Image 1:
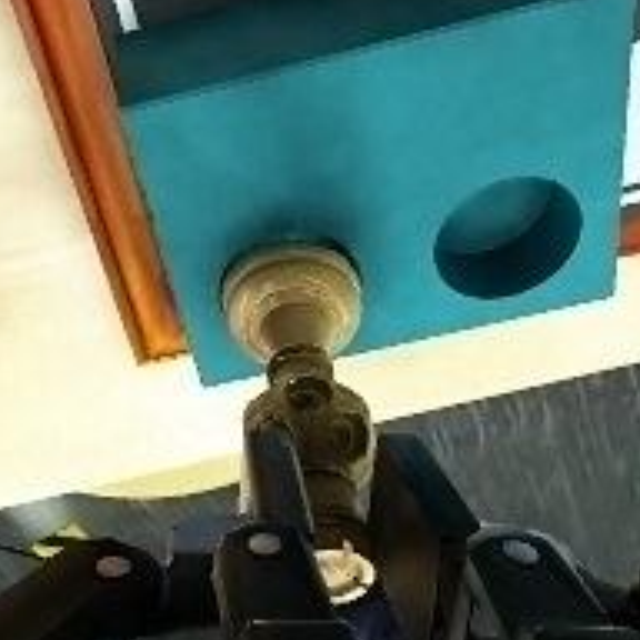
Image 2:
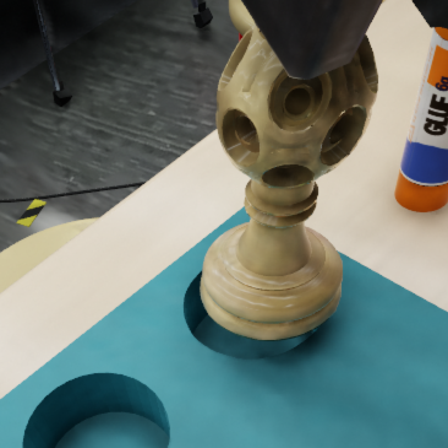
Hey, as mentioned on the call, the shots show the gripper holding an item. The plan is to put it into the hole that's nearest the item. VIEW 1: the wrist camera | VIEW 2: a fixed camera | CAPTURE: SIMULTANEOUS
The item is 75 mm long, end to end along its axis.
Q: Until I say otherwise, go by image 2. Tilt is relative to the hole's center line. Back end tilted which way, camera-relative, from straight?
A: Away from the camera.
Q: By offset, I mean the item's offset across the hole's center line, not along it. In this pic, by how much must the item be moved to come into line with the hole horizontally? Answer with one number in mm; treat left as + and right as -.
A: +4 mm
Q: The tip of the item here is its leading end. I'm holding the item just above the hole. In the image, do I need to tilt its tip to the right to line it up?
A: Yes
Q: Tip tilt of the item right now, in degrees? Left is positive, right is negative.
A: +3°
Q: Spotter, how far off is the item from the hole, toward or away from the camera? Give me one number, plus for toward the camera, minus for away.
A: +3 mm
